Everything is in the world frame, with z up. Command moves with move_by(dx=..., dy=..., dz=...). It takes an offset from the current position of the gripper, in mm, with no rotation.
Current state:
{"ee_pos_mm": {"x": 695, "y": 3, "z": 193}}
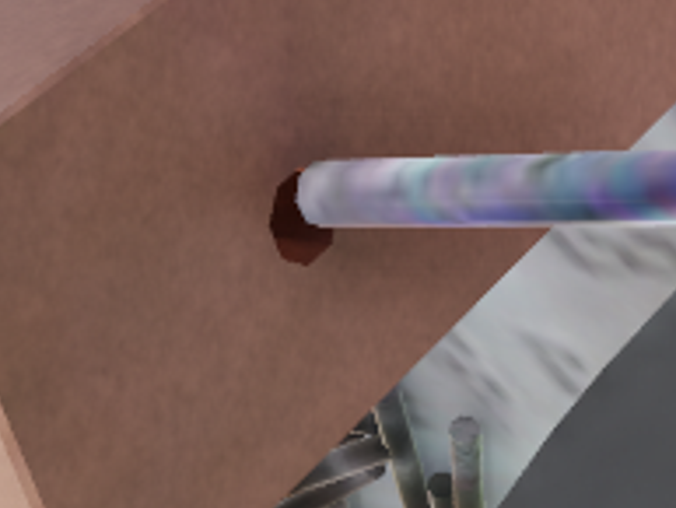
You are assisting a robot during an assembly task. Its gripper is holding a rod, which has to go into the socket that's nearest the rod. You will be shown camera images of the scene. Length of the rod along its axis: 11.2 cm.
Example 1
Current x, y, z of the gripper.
{"x": 695, "y": 3, "z": 193}
